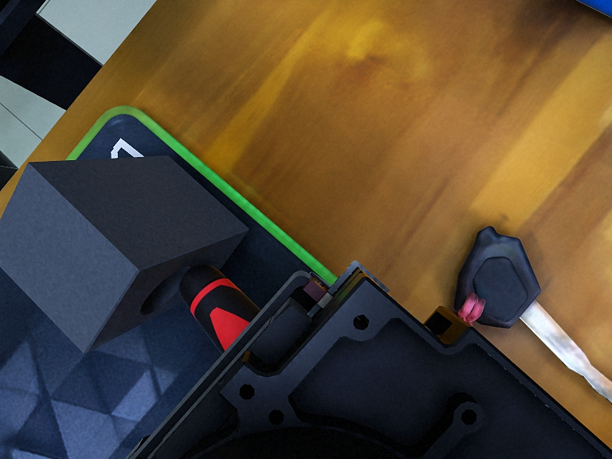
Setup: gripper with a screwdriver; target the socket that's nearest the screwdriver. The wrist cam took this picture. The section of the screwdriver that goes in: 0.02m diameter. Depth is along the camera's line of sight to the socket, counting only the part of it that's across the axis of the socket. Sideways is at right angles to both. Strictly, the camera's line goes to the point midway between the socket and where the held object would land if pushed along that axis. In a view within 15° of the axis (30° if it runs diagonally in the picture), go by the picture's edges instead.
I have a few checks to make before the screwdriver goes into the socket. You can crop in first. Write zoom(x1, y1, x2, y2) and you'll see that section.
zoom(120, 210, 290, 380)
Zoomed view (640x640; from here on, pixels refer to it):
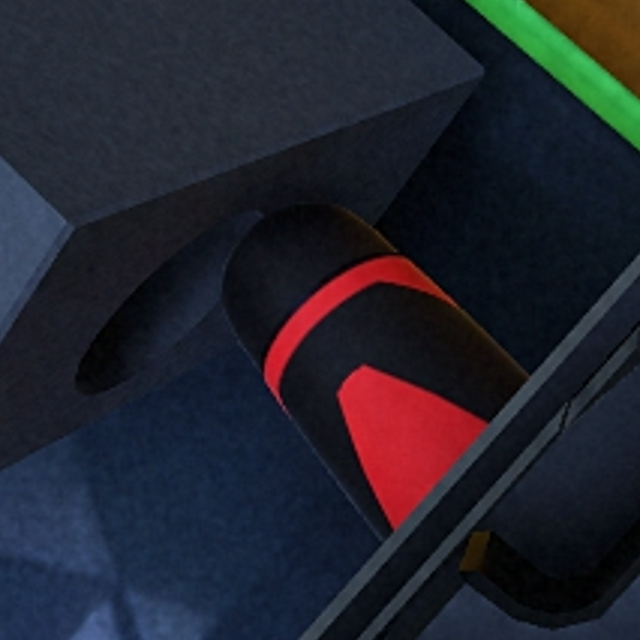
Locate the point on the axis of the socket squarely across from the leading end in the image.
(179, 309)
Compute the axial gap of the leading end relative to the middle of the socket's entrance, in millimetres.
1
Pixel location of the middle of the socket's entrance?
(172, 303)
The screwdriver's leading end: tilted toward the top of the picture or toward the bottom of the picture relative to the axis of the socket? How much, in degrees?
5° up
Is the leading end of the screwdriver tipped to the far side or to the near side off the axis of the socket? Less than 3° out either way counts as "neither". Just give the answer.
far side
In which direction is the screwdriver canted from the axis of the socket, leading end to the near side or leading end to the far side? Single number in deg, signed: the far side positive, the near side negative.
+13
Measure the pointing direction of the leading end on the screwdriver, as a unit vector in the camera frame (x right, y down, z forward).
[-0.67, -0.63, 0.39]
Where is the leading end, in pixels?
(266, 237)
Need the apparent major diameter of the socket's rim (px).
256
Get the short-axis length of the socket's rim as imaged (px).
68
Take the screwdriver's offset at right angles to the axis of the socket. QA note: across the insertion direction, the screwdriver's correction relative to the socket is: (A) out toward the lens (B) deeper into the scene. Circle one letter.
A
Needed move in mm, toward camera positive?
4 mm
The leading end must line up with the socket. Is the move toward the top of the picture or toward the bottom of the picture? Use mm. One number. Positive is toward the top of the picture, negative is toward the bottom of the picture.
-11
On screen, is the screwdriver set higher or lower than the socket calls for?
higher
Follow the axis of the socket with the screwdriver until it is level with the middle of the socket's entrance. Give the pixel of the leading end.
(259, 232)
